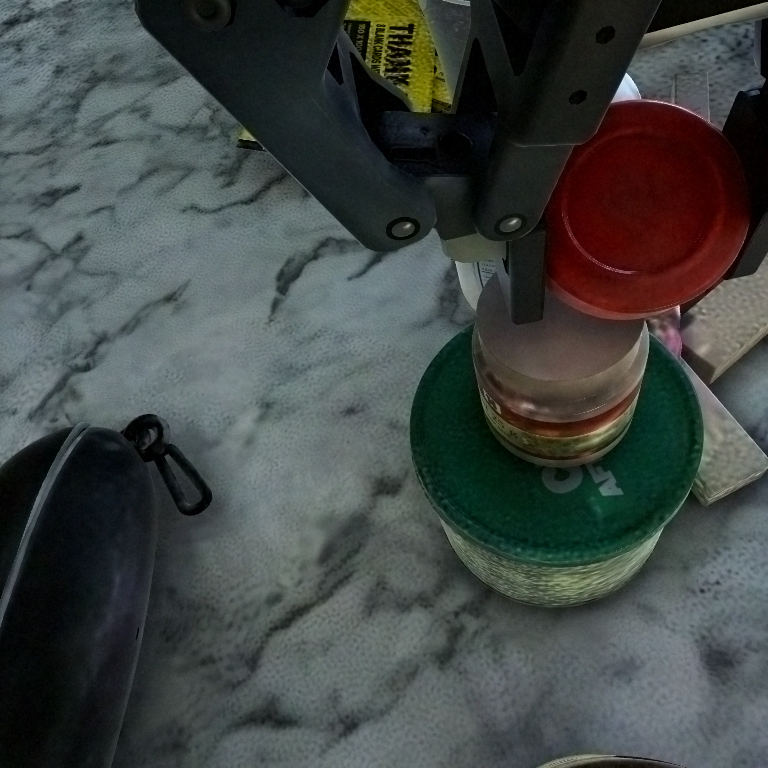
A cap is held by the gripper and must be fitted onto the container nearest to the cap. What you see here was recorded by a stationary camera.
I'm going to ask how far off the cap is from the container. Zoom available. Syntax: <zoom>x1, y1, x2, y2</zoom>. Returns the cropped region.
<zoom>308, 30, 768, 490</zoom>
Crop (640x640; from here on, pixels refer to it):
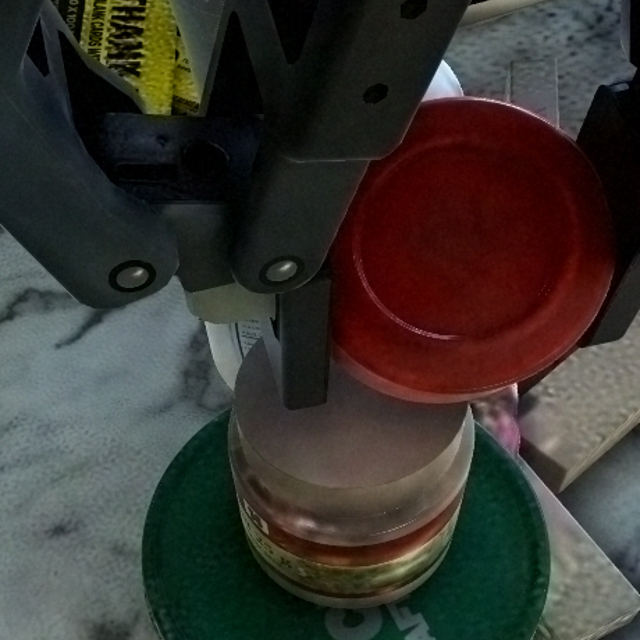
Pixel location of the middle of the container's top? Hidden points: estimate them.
[348, 388]
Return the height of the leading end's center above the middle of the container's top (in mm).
17.9
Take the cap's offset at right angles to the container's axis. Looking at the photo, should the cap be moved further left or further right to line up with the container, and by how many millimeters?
Further left, 12.6 mm
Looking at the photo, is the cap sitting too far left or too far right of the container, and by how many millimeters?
Too far right, 12.6 mm
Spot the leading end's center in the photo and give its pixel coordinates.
[437, 267]
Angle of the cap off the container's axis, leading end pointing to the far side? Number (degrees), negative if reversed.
23
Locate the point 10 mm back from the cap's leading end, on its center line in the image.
[452, 246]
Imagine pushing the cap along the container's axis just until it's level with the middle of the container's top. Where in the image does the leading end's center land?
[428, 336]
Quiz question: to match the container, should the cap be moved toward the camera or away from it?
Toward it
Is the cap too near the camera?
No
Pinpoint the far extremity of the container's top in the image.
[357, 297]
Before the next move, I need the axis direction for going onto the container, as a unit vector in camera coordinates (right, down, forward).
[0.21, 0.47, 0.86]
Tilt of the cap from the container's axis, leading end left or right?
Left
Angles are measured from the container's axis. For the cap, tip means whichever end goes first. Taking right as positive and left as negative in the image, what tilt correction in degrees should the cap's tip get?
8°
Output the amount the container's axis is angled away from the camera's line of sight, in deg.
34
